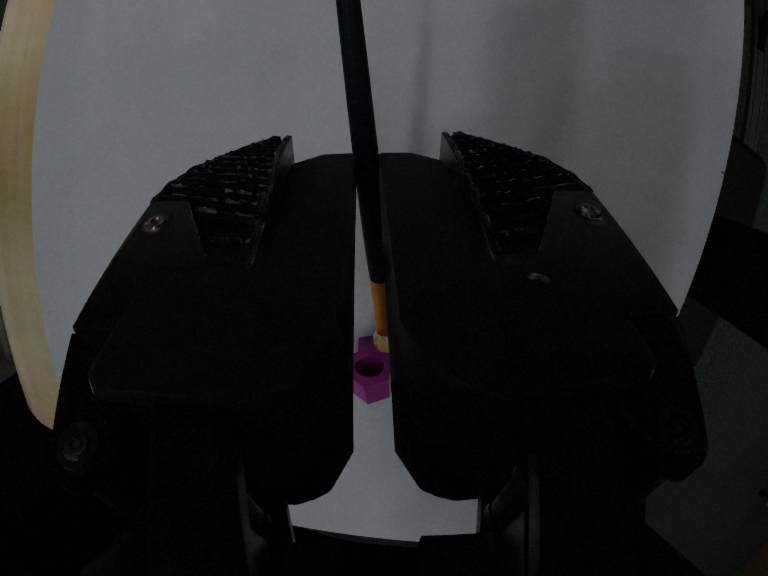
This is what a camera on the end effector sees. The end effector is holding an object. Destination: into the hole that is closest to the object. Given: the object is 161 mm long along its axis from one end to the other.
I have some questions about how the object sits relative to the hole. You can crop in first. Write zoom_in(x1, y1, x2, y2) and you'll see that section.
zoom_in(310, 270, 450, 410)
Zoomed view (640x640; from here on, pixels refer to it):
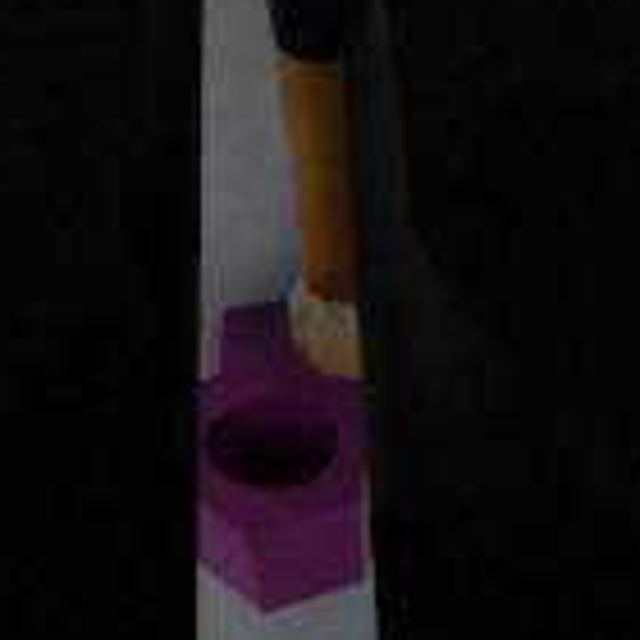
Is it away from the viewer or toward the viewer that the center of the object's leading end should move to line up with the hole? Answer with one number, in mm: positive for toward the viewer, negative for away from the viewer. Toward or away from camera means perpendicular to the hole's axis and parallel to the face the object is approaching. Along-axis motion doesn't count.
1.7
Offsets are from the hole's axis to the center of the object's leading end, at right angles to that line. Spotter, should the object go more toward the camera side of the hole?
Yes
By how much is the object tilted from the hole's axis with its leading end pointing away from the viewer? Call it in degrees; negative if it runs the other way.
4
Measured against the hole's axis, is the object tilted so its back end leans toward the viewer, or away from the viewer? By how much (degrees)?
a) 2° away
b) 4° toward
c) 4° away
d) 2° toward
b
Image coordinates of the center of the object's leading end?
(355, 357)
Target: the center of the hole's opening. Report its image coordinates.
(271, 441)
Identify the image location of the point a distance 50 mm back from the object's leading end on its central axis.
(317, 39)
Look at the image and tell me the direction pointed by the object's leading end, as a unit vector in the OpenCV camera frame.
[0.07, 0.62, 0.78]
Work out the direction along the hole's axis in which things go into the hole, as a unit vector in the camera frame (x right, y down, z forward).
[0.06, 0.67, 0.74]
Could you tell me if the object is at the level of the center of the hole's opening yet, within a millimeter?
No
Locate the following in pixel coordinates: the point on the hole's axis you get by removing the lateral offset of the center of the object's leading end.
(261, 384)
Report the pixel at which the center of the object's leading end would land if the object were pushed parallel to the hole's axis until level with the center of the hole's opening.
(361, 416)
